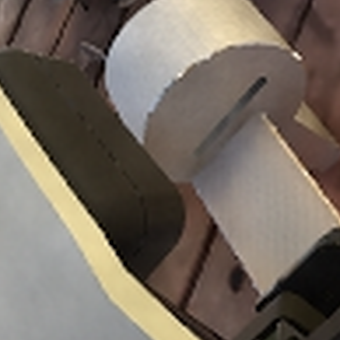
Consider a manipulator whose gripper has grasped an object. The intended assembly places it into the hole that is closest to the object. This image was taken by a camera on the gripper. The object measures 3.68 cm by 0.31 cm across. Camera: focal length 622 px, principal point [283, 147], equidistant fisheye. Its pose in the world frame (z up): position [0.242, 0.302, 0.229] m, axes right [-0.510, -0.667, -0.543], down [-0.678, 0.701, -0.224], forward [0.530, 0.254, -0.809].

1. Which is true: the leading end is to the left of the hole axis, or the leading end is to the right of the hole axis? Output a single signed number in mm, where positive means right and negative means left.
-6.4

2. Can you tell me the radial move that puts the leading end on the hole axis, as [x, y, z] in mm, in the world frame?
[0.0, -9.7, 7.2]

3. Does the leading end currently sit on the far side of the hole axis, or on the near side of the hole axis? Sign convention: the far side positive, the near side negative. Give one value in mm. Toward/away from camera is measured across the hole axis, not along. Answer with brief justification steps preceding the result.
Leading end at [225, 147], hole at [228, 118]
Gap along the axis ≈ 1.8 mm
Pushed straight in, it lands at [223, 143]
Its miss has a component of 17.6 px to the far side
Scale that way ≈ 1.71 px/mm
Offset = 17.6 / 1.71 = 10.3 mm
=> 10.3

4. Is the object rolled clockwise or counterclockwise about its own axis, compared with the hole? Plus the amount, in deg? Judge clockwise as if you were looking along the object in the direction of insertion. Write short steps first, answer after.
Across its leading end, its midline runs from [192, 181] to [260, 110]
Matched to the hole, that would run from [193, 182] to [259, 110]
So it's rolled about 1° clockwise
=> clockwise, 1°

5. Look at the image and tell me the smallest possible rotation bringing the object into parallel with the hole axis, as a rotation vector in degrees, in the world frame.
[0, 1, 1]

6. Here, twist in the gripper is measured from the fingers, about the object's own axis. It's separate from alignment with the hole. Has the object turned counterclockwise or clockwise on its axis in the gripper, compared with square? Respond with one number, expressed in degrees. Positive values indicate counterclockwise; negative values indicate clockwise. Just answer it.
-1

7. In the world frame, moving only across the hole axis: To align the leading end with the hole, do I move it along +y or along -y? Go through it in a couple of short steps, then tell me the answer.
Move right ≈ 6.4 mm, along [0.00, -0.93, -0.37]
Move to the far side ≈ -10.3 mm, along [0.00, 0.37, -0.93]
y: 6.4 × -0.93 + -10.3 × 0.37 = -9.8 mm
=> -y
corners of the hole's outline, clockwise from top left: [261, 75], [269, 79], [197, 159], [189, 156]
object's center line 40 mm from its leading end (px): [283, 233]
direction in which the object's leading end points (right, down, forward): [-0.51, -0.69, 0.51]
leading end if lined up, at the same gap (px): [230, 122]
